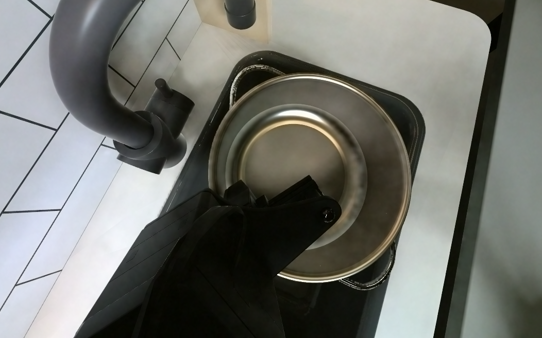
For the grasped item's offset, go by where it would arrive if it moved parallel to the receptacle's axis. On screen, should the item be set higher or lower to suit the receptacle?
lower
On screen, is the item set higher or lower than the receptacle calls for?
higher
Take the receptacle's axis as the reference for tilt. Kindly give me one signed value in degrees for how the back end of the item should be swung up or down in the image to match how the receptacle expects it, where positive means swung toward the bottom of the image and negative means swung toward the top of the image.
-2°
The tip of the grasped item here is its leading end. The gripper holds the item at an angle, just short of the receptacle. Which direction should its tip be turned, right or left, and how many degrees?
Right, 7 degrees
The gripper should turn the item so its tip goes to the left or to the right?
So the tip goes to the right.
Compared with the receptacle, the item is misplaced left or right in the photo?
Right
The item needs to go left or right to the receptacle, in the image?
Left
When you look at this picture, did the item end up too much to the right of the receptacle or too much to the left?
right
